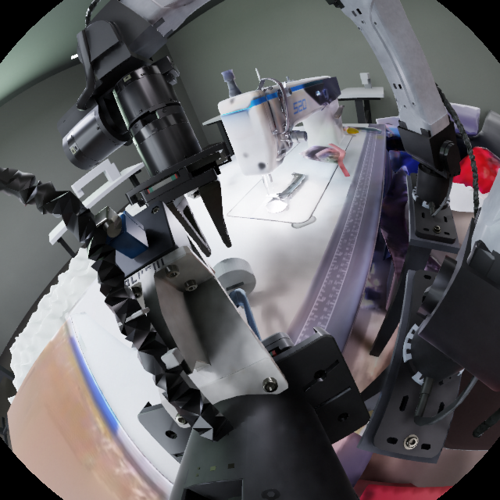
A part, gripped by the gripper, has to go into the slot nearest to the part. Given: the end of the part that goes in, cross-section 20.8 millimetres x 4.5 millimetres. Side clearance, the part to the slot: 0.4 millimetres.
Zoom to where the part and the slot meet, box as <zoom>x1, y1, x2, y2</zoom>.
<zoom>180, 250, 280, 350</zoom>
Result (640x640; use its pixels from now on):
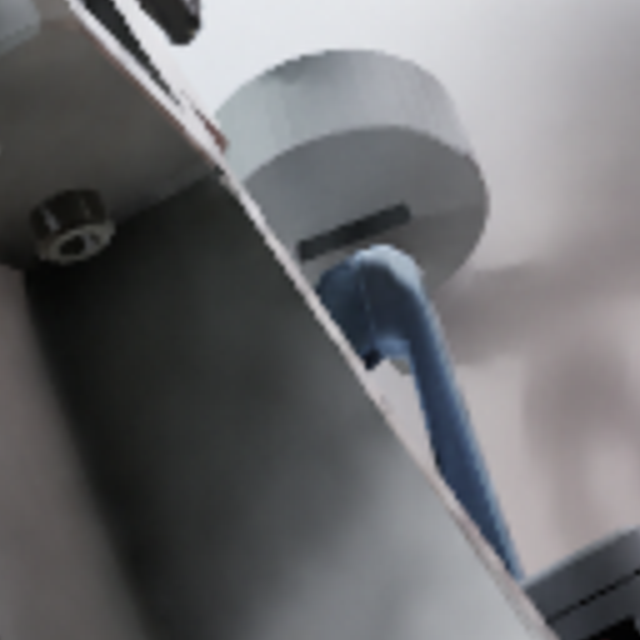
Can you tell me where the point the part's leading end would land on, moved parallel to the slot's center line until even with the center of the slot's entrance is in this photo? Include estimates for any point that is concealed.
[351, 245]
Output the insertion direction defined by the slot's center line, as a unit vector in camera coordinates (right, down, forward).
[-0.24, -0.59, 0.77]
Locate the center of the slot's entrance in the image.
[351, 233]
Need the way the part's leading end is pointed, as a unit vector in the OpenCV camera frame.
[-0.24, -0.59, 0.77]
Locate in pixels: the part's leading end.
[356, 261]
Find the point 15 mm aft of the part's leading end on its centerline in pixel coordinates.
[373, 327]
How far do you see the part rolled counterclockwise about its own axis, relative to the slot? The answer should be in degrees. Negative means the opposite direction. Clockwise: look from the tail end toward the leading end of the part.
+5
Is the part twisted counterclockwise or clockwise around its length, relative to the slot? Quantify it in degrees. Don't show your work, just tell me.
5° counterclockwise
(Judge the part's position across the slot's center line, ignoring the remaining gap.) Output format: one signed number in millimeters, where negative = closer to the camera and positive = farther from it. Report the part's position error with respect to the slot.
3.1
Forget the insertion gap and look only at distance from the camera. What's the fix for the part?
Move it toward the camera.
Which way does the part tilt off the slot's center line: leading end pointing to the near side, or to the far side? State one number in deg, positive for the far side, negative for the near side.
0
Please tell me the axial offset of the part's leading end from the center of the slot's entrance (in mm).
3.9
